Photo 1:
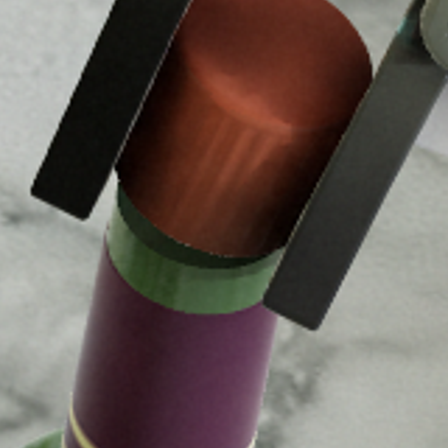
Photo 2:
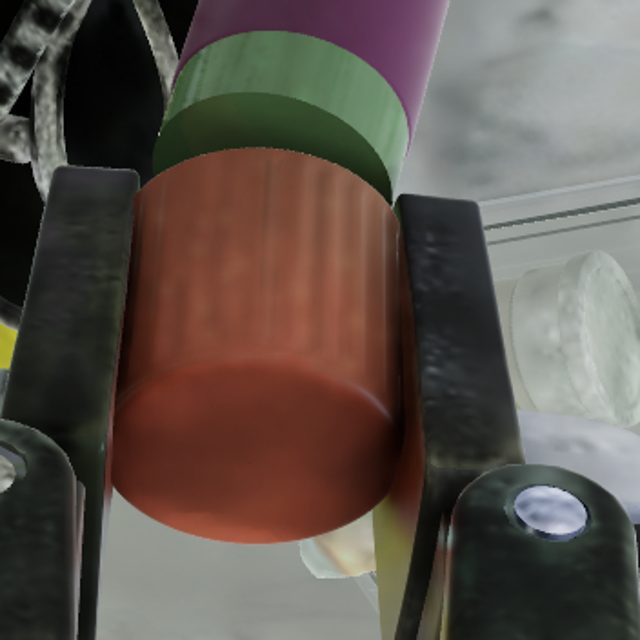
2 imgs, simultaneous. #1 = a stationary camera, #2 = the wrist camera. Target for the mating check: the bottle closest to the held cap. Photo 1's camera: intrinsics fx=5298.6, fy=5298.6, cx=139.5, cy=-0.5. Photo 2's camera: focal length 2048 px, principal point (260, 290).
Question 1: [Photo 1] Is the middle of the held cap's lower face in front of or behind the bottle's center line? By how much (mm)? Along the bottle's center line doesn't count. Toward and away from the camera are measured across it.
in front, 2 mm
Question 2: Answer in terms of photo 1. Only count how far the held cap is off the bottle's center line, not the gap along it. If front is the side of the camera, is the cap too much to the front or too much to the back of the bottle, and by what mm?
Too much to the front, 2 mm.
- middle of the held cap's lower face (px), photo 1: (212, 175)
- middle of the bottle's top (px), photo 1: (206, 201)
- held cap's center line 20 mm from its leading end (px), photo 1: (269, 58)
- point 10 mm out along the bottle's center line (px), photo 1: (218, 140)
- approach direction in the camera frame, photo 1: [-0.13, 0.71, 0.70]
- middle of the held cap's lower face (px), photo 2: (259, 250)
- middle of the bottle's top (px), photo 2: (270, 184)
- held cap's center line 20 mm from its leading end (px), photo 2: (250, 441)
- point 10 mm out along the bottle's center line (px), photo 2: (245, 270)
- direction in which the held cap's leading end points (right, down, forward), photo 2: [0.03, -0.74, 0.67]
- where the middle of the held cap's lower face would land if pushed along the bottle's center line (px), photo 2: (275, 198)
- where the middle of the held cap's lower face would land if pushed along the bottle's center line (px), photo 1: (205, 212)
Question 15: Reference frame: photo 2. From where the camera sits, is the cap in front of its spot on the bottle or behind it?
behind
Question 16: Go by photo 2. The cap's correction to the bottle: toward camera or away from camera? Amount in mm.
Toward camera, 2 mm.
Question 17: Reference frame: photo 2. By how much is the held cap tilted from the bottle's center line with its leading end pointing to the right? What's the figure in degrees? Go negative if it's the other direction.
-10
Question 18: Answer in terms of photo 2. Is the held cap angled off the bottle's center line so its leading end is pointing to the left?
yes
